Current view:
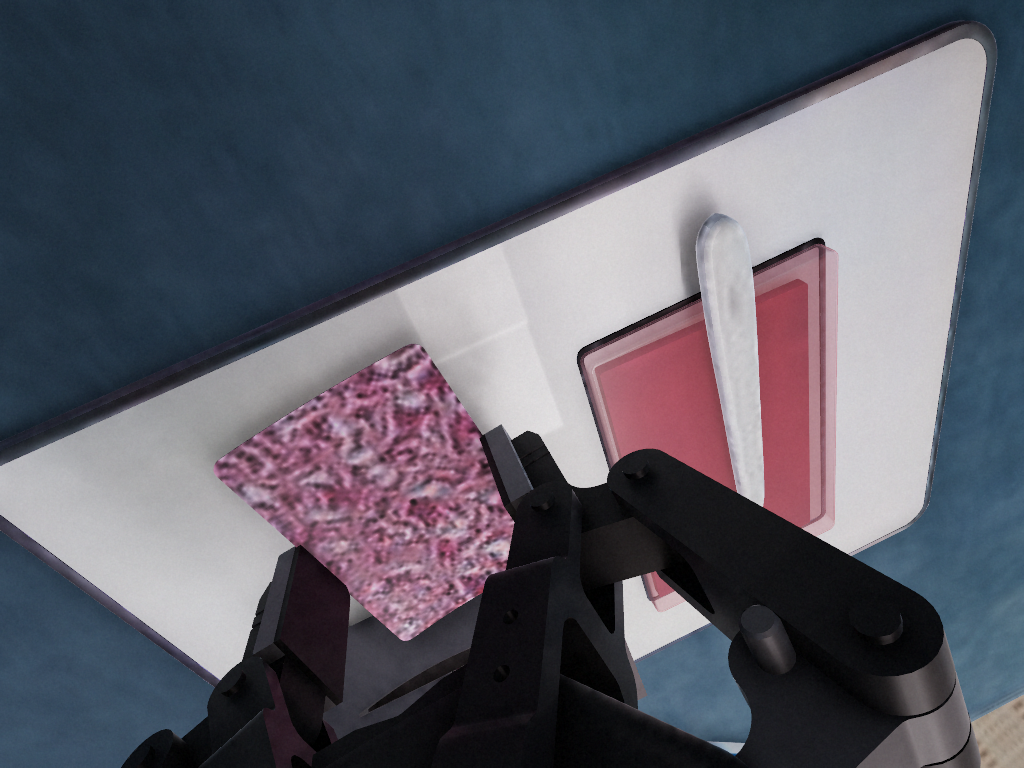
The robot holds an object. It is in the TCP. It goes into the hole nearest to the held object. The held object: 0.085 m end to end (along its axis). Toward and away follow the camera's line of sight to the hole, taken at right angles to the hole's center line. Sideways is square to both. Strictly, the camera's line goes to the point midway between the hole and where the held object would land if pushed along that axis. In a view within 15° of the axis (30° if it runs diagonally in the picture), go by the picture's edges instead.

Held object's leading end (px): (482,595)
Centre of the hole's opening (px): (452,663)
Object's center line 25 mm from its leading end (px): (442,549)
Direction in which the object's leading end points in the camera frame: [0.43, 0.71, 0.56]
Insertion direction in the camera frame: [0.31, 0.75, 0.59]
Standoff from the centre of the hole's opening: 15.6 mm
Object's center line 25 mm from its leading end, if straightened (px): (452,547)
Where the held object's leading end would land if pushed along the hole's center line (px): (499,621)
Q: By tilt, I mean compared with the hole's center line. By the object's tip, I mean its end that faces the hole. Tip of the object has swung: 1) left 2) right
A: 2
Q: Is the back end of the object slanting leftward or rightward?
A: It slants leftward.
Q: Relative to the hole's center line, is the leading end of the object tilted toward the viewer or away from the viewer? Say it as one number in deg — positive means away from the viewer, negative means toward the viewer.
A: -4.3
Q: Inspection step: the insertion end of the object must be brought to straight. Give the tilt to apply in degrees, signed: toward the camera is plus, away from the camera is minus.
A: -4.3°
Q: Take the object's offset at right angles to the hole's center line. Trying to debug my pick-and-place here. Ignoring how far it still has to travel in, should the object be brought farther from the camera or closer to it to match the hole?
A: Closer
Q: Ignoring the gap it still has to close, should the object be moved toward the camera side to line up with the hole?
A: Yes
